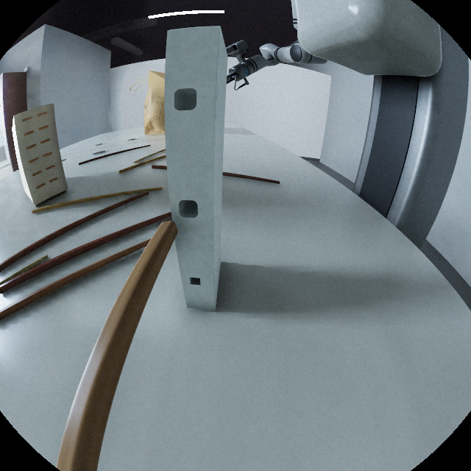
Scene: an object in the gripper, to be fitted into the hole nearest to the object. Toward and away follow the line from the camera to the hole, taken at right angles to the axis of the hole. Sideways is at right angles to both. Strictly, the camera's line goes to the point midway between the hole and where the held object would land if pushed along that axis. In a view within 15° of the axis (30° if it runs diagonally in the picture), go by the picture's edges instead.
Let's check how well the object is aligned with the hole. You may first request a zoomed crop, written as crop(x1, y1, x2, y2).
crop(140, 180, 240, 280)
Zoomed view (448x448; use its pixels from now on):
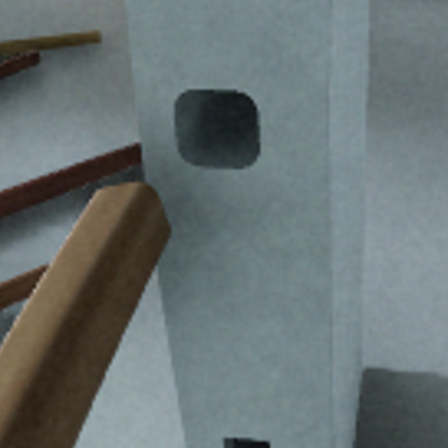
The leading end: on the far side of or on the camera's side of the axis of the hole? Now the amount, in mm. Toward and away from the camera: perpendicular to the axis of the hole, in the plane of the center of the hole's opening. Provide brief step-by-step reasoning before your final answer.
Leading end at [134, 212], hole at [216, 129]
Gap along the axis ≈ 3.9 mm
Pushed straight in, it lands at [145, 190]
Its miss has a component of 86.1 px away from the camera
Scale that way ≈ 9.03 px/mm
Offset = 86.1 / 9.03 = 9.5 mm
So: far side, 9.5 mm
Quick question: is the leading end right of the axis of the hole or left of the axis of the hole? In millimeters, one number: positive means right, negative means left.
-3.4
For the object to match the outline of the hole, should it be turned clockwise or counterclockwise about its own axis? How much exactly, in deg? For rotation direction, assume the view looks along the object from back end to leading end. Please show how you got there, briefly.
Across its leading end, its midline runs from [102, 217] to [167, 206]
Matched to the hole, that would run from [100, 210] to [169, 214]
So it's rolled about 13° counterclockwise
So: clockwise, 13°
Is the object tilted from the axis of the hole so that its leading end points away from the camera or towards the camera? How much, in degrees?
away, 1°
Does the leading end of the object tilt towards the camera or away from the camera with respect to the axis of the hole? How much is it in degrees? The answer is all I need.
away, 1°
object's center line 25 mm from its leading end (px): [36, 396]
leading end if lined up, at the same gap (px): [206, 150]
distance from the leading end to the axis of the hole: 10.1 mm
